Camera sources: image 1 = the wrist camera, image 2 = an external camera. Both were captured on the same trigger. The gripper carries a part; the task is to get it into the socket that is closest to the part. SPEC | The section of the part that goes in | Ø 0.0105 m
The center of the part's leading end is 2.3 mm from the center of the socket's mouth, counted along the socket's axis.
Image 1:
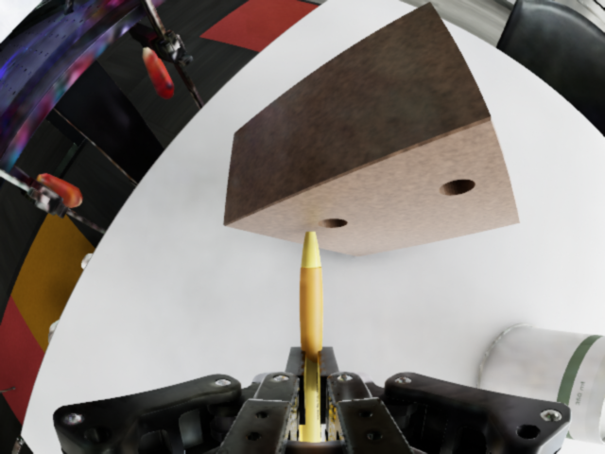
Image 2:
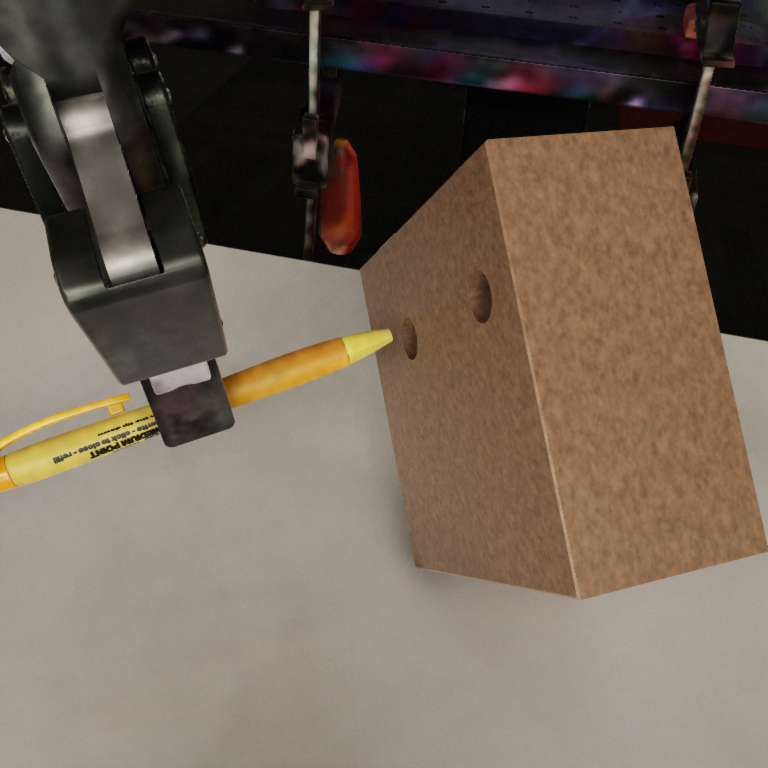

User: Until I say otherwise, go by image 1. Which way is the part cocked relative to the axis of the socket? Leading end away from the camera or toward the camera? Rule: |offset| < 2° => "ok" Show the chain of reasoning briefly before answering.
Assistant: If it were straight, the part would be seen about 74° from end-on
It's seen about 88° from end-on
Its tail end leans 88 - 74 = 14° away from the camera, so its leading end points toward the camera
Final answer: Toward
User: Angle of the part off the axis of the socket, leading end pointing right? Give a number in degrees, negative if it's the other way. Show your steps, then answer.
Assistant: Leading end at (310, 231)
50 mm back along its center line: (311, 340)
If it were straight, that would be at (310, 347)
The difference has a component of 0.5 px left
At about 2.29 px/mm, that's 0.5 / 2.29 = 0.2 mm
Its tail end leans asin(0.2 / 50) = 0° that way
Final answer: 0
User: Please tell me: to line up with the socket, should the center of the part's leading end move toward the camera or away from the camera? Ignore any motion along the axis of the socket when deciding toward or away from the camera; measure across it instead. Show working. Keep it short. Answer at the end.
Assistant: Image 1: leading end at (310, 231), socket at (332, 223)
Image 2: leading end at (390, 334), socket at (409, 338)
Let g be the gap along the axis, d the offset away from image 1's camera, and s the offset to the right in image 1
s ≈ -9.7 mm
In image 1 it looks 3.2 mm out along the axis: 0.95 g + 0.3 d + 0.01 s = 3.2
In image 2 it looks -2.2 mm across the axis (down is positive): 0.83 d + 0.56 s = -2.2
Solving: g = 2.2 mm, d = 3.9 mm
Final answer: Toward
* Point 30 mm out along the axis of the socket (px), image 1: (334, 294)
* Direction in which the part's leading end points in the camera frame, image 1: [-0.01, -1.00, 0.05]
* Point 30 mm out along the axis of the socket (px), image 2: (314, 352)
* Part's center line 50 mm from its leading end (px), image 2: (238, 389)
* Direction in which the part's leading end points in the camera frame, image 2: [0.93, -0.34, 0.16]
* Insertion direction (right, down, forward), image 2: [0.94, -0.15, 0.31]
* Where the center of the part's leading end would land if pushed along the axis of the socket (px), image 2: (397, 333)
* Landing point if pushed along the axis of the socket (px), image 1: (310, 226)
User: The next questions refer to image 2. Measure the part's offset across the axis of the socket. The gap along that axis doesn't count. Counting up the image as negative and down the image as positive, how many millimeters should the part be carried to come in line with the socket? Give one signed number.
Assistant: +2.1 mm
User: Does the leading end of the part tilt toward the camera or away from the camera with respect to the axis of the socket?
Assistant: Toward
